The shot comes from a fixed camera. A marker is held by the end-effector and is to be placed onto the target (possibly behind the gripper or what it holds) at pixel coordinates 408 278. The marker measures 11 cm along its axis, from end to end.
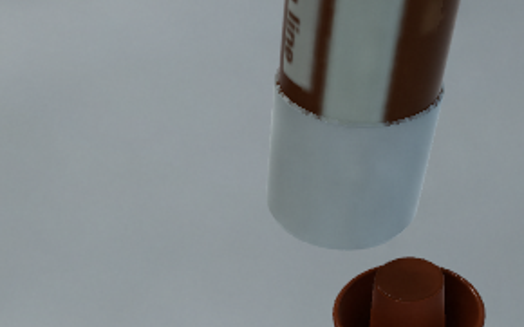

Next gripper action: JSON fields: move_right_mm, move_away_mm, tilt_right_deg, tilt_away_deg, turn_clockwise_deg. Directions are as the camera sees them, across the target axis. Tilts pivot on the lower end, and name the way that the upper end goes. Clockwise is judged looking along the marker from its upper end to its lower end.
{"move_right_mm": 8.3, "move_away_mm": -2.0, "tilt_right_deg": -8, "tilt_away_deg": -1, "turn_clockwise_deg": 0}
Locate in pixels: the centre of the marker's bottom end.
[339, 206]
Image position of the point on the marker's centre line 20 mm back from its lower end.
[362, 51]
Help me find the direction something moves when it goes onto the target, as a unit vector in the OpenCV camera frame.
[0.17, 0.68, 0.71]
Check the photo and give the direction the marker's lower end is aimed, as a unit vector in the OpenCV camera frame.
[0.03, 0.68, 0.73]
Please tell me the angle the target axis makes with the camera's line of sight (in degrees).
48°
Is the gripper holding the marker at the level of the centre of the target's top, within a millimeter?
no
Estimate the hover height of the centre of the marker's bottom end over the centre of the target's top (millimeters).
10.0 mm
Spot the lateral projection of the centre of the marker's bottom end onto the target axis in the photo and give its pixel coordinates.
[411, 214]
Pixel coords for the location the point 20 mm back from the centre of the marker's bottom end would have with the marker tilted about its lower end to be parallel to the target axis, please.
[335, 52]
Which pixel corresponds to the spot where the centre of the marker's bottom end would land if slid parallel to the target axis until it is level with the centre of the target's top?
[341, 268]
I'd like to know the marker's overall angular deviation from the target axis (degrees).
8°
